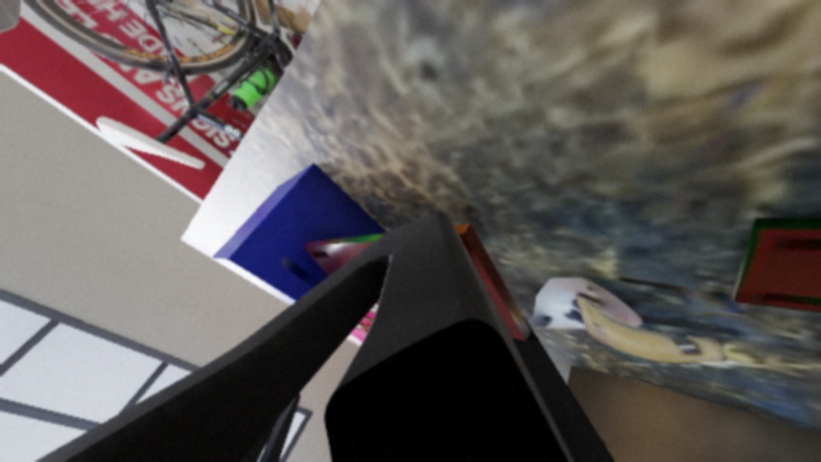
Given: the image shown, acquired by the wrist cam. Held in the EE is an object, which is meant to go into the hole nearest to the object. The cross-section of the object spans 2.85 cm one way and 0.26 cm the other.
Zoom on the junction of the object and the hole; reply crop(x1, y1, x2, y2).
crop(100, 10, 520, 430)
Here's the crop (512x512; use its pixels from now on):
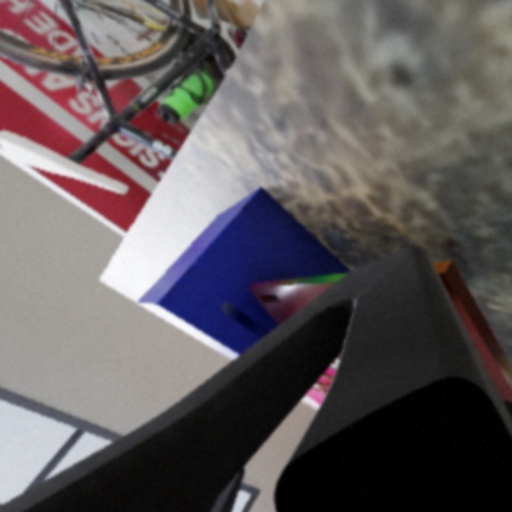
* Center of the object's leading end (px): (278, 318)
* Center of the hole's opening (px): (260, 330)
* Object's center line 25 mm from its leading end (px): (314, 321)
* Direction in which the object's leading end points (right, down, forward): [-0.63, 0.07, 0.77]
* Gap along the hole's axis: 1.0 mm
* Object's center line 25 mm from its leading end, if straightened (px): (316, 322)
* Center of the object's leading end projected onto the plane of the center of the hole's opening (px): (277, 317)
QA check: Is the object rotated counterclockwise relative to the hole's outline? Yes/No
No
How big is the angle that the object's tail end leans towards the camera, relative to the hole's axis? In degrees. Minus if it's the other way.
1.4
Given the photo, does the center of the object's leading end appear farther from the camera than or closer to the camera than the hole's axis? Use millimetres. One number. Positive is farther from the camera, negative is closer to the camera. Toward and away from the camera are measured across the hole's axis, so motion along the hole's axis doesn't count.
4.9
